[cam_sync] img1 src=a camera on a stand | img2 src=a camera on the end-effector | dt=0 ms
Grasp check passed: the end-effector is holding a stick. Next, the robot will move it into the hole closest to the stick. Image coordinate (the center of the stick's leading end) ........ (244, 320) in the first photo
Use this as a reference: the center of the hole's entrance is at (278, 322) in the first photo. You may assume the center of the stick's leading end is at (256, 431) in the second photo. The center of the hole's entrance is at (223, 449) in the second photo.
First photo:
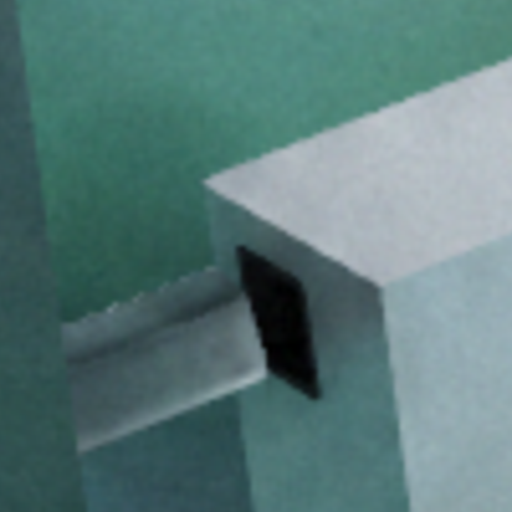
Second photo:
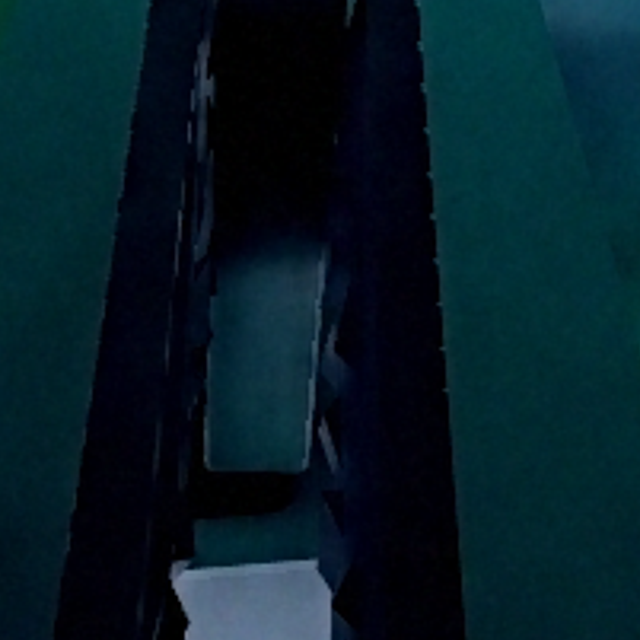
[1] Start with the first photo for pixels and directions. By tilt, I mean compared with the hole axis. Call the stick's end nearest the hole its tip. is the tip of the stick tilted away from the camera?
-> no
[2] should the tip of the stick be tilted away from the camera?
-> yes
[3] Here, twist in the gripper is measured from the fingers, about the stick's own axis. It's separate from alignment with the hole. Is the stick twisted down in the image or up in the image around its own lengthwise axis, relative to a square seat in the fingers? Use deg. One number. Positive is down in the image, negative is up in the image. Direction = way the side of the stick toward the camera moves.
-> -2
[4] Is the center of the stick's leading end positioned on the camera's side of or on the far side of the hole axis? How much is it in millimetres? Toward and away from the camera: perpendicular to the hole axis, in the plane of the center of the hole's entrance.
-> far side, 1.7 mm
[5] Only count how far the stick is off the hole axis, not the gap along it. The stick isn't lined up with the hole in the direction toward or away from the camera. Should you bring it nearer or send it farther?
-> Nearer
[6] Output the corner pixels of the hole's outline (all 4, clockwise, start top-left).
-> (243, 256), (299, 290), (313, 389), (258, 354)
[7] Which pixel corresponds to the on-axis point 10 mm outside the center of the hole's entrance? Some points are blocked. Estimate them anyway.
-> (121, 387)
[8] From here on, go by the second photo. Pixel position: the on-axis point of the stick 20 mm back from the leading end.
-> (274, 111)
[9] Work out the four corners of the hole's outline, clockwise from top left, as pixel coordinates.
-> (170, 403), (280, 394), (278, 498), (162, 508)
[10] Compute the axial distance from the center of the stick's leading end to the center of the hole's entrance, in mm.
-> 1.1 mm
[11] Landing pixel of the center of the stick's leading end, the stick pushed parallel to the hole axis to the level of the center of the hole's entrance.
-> (259, 444)
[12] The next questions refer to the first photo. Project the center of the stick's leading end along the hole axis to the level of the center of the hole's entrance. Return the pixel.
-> (260, 313)
